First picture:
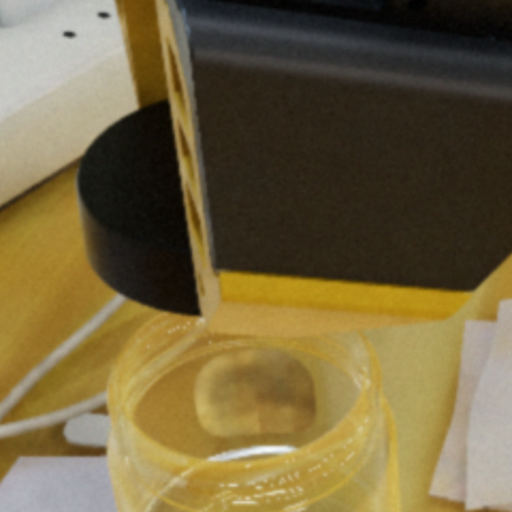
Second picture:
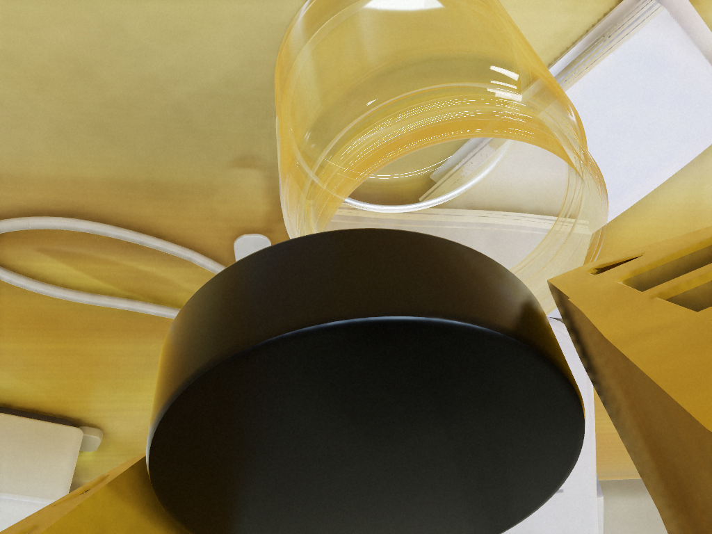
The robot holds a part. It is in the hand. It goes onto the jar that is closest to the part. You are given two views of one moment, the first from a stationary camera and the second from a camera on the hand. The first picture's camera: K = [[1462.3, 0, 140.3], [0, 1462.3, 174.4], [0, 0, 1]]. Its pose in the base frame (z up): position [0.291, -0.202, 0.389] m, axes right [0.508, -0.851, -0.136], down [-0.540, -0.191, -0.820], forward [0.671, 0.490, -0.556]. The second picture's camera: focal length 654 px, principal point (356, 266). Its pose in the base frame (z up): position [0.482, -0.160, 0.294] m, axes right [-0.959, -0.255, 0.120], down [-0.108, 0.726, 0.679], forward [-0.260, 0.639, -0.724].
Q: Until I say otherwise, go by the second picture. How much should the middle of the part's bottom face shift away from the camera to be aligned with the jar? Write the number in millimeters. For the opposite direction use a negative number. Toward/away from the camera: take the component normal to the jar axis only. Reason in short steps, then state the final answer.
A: The second picture: leading end at (359, 378), jar at (456, 258)
The first picture: leading end at (231, 230), jar at (241, 372)
Let g be the gap along the axis, d the offset away from the second picture's camera, and s the offset to the right in the second picture
s ≈ -16.7 mm
In the second picture it looks 10.5 mm out along the axis: 0.71 g + 0.7 d + 0.09 s = 10.5
In the first picture it looks 1.5 mm across the axis (right is positive): -1.0 d - 0.09 s = 1.5
Solving: g = 16.9 mm, d = 0.0 mm
Answer: 0.0
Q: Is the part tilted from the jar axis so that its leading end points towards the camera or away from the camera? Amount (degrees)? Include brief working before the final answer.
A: Leading end at (359, 378)
10 mm back along its center line: (368, 445)
If it were straight, that would be at (370, 447)
The difference has a component of 2.3 px towards the camera
At about 4.68 px/mm, that's 2.3 / 4.68 = 0.5 mm
Its rear end leans asin(0.5 / 10) = 3° that way, so its leading end points away from the camera
Answer: away, 3 degrees
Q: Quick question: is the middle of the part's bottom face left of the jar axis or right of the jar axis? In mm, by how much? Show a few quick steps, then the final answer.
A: Leading end at (359, 378), jar at (456, 258)
Gap along the axis ≈ 16.8 mm
Pushed straight on, it lands at (345, 286)
Its miss has a component of 114.8 px left
Scale that way ≈ 6.89 px/mm
Offset = 114.8 / 6.89 = 16.7 mm
Answer: left, 16.7 mm
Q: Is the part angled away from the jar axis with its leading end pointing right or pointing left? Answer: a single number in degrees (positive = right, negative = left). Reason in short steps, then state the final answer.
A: Leading end at (359, 378)
10 mm back along its center line: (368, 445)
If it were straight, that would be at (370, 447)
The difference has a component of 0.6 px left
At about 8.55 px/mm, that's 0.6 / 8.55 = 0.1 mm
Its rear end leans asin(0.1 / 10) = 1° that way, so its leading end points right
Answer: +1
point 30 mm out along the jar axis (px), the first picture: (222, 226)
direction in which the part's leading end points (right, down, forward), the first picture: [0.09, 0.83, 0.56]
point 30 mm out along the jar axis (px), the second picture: (519, 439)
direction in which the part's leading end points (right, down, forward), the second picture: [-0.10, -0.65, 0.76]
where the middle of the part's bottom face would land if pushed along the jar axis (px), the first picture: (241, 307)
